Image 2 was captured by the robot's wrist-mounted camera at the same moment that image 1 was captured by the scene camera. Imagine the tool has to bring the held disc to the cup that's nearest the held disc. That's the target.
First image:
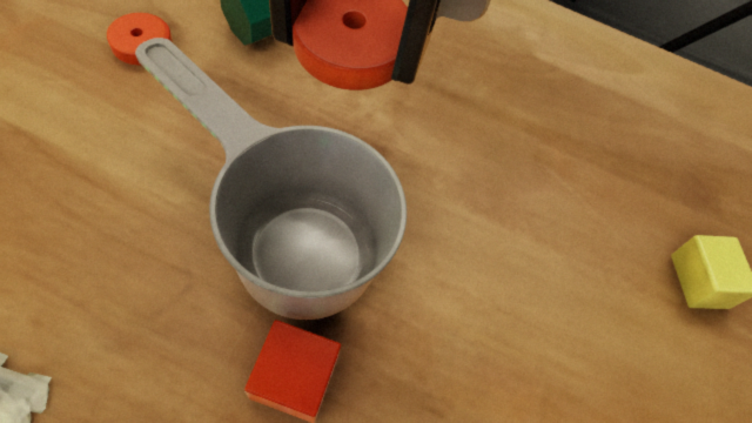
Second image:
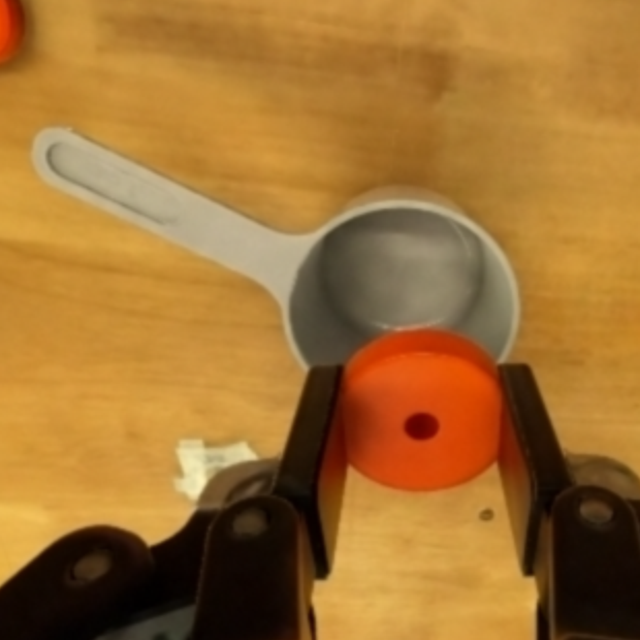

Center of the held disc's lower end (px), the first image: (352, 45)
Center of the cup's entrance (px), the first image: (311, 203)
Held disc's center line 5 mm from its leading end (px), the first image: (353, 33)
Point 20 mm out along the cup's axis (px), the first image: (313, 179)
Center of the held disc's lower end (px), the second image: (422, 399)
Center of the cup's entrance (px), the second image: (403, 319)
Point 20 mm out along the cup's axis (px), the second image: (403, 344)
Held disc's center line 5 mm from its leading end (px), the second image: (422, 413)
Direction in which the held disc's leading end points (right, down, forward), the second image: [-0.04, -0.51, 0.86]
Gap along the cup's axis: 79.2 mm
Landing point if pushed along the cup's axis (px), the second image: (414, 274)
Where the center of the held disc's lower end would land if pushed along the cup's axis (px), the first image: (333, 176)
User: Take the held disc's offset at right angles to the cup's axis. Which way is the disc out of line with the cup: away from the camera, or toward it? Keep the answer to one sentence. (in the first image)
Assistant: It is out of line away from the camera.
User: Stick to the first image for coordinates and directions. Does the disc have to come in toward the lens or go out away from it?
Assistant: in
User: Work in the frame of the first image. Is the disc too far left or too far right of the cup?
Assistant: right
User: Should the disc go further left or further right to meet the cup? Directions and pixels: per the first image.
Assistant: left
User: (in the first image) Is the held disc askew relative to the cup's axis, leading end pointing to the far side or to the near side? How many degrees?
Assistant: Far side, 3 deg
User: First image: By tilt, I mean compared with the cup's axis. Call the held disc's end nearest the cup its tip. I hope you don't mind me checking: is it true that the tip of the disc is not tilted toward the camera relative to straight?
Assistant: Yes
